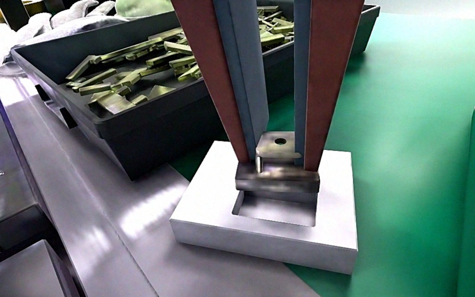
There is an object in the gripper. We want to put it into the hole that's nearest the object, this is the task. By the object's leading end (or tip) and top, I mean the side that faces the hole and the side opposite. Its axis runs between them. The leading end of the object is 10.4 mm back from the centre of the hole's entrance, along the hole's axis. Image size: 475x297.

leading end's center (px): (276, 176)
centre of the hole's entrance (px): (275, 201)
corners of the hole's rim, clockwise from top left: (243, 181), (318, 190), (315, 227), (230, 214)
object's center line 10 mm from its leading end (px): (277, 152)
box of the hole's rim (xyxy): [230, 181, 318, 227]
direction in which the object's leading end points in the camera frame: [0.07, 0.82, 0.57]
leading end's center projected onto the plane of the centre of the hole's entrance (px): (277, 197)

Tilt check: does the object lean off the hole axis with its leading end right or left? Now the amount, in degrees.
left, 1°

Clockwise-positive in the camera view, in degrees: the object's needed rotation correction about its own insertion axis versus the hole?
8°

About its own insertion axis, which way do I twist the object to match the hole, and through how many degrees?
Clockwise, through 8 degrees.

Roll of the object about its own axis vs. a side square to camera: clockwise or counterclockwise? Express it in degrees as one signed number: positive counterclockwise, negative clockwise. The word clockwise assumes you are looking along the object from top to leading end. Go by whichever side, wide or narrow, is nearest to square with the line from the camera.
-1

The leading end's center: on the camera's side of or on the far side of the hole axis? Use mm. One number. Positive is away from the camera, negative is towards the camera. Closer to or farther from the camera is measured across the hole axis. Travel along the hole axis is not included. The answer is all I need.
2.1

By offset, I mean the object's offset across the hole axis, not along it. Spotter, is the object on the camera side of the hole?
No

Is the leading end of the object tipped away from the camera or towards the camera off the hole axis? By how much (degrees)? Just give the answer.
towards, 1°

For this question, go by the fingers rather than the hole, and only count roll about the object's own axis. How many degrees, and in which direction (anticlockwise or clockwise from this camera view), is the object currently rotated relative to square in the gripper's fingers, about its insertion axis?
9°, anticlockwise

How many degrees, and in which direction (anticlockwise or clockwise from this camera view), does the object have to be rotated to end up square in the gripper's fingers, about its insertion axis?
9°, clockwise
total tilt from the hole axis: 1°
